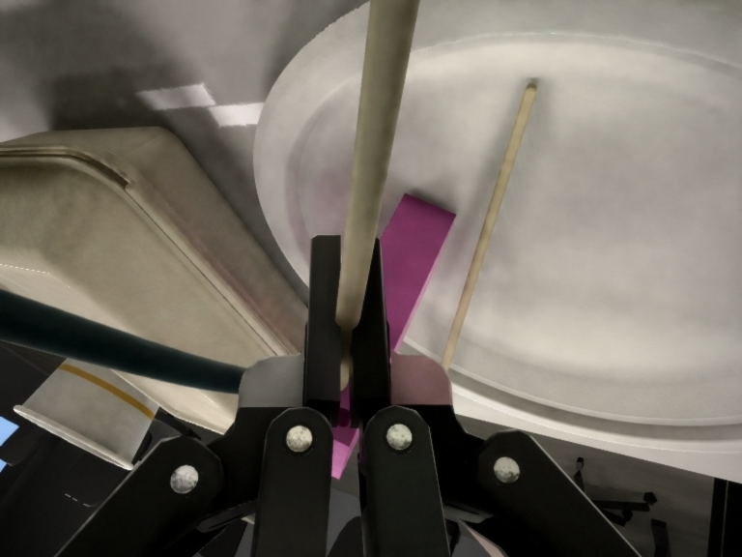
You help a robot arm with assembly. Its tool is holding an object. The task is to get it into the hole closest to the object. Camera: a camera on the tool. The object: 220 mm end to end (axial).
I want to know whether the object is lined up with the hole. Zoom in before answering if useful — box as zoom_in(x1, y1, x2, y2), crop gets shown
zoom_in(280, 350, 380, 450)
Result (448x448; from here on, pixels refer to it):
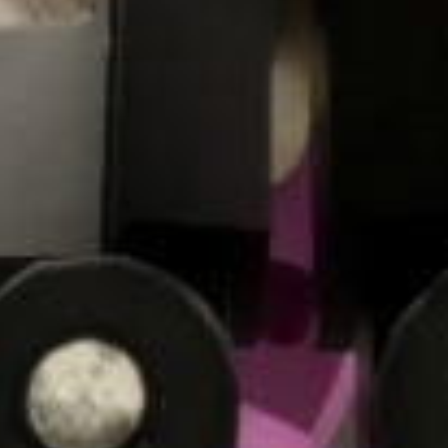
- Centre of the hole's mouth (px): (278, 302)
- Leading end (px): (261, 143)
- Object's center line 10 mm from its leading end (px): (270, 87)
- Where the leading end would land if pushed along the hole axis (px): (243, 256)
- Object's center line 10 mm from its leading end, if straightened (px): (271, 83)
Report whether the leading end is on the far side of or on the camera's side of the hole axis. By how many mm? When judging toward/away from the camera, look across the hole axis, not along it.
2.6 mm to the far side
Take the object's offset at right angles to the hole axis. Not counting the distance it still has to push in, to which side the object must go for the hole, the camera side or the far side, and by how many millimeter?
To the camera side, 2.6 mm.
